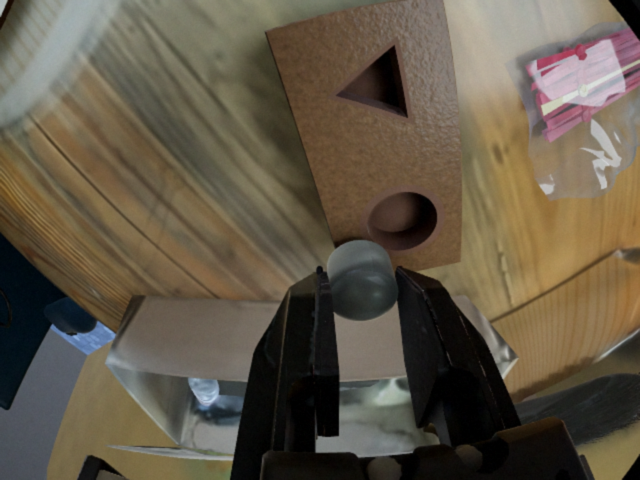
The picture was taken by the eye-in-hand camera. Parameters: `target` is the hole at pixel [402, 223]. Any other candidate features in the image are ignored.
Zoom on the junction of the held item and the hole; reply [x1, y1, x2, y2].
[230, 110, 480, 360]
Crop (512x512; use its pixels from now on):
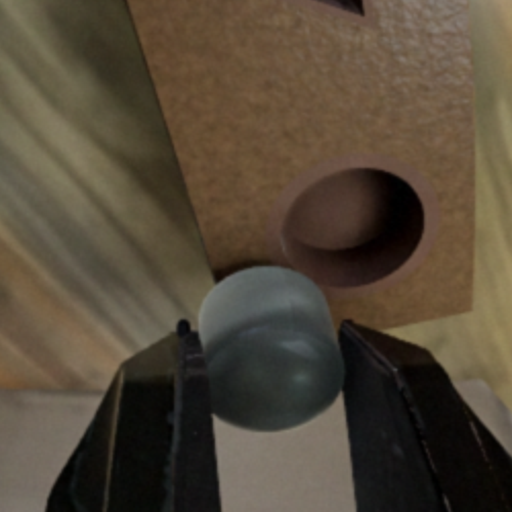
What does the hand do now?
Swing the held item's back end 7 deg farther from the camera, pivoting on its leading end. Move the held item 17 mm right and 11 mm closer to the camera. Then slide it straight in.
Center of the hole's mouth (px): (354,231)
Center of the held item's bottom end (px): (263,319)
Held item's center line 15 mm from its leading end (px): (272,380)
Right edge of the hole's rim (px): (424,216)
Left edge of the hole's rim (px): (282,247)
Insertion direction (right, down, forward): [0.01, -0.63, 0.78]
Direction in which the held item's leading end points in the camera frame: [0.02, -0.53, 0.85]
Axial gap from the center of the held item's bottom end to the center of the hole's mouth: 4 mm
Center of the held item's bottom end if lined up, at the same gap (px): (358,246)
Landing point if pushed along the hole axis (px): (262,304)
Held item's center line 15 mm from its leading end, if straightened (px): (271,388)
